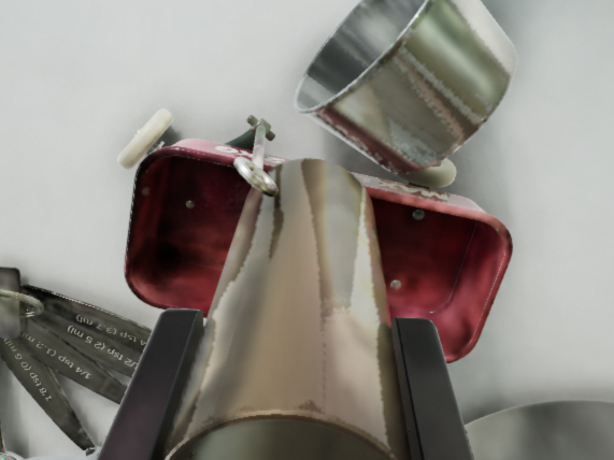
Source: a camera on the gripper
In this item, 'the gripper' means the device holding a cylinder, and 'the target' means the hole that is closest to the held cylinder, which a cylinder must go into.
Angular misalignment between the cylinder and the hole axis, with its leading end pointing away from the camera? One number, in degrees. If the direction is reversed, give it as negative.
1
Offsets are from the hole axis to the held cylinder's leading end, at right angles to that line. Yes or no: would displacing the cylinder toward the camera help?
No
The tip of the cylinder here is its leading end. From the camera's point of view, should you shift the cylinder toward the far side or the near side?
The far side
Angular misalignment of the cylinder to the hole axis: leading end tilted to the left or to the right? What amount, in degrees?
0 deg
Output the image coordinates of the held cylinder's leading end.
(308, 218)
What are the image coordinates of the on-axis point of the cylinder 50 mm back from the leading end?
(297, 349)
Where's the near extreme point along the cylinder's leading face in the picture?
(312, 157)
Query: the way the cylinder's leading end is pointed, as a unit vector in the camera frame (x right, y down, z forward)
[0.04, -0.34, 0.94]
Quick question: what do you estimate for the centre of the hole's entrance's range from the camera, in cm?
15.6 cm
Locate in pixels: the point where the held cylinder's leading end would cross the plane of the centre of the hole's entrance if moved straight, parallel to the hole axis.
(308, 215)
